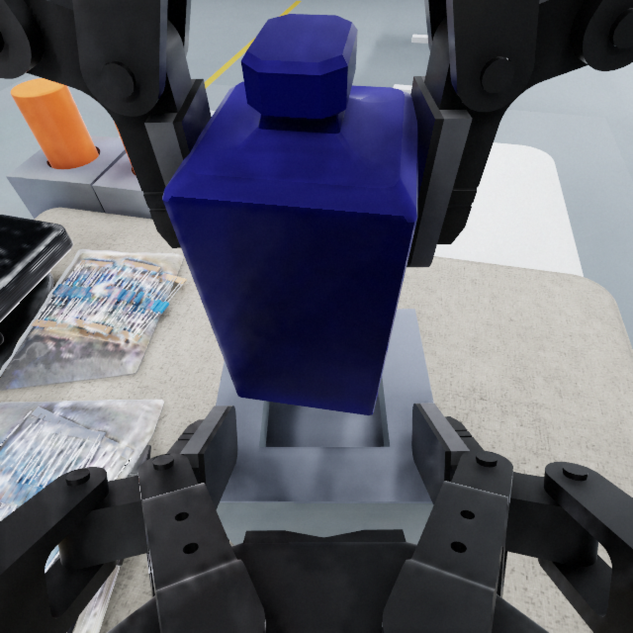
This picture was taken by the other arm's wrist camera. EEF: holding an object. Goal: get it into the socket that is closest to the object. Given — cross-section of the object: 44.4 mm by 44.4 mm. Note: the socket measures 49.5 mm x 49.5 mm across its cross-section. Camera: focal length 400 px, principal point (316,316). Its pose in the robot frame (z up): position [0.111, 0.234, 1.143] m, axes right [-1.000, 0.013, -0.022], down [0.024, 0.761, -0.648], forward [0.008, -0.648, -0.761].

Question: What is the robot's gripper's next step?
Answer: Swing the object's upper end 3 deg away from the camera, pivoting on its lower end. Roll it 9 deg counterclockwise, as seen from its upper end. Move the object 3.1 mm right. Then slide it straight in.
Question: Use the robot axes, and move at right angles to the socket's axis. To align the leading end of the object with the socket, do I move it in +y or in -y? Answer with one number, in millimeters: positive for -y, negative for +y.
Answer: 1.7
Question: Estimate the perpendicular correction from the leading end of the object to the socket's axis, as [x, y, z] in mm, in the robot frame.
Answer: [-3.1, -1.7, 0.0]
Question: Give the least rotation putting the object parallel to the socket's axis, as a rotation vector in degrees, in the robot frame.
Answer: [3, 0, 0]
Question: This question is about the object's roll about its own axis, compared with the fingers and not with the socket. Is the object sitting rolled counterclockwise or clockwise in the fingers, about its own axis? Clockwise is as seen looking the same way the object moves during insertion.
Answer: clockwise
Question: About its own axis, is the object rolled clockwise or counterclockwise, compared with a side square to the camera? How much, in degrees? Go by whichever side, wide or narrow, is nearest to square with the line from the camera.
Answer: clockwise, 11 deg
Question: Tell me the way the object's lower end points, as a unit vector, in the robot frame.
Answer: [0.00, -0.05, -1.00]
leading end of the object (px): (314,349)
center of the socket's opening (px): (324,389)
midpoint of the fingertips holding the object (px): (311,232)
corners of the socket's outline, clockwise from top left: (269,341), (378,341), (390,447), (258,447)
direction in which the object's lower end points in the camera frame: [0.02, 0.61, 0.79]
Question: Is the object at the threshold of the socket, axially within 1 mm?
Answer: no
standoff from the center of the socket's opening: 30.6 mm
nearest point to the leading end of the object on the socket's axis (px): (323,345)
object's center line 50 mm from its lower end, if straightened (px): (309,236)
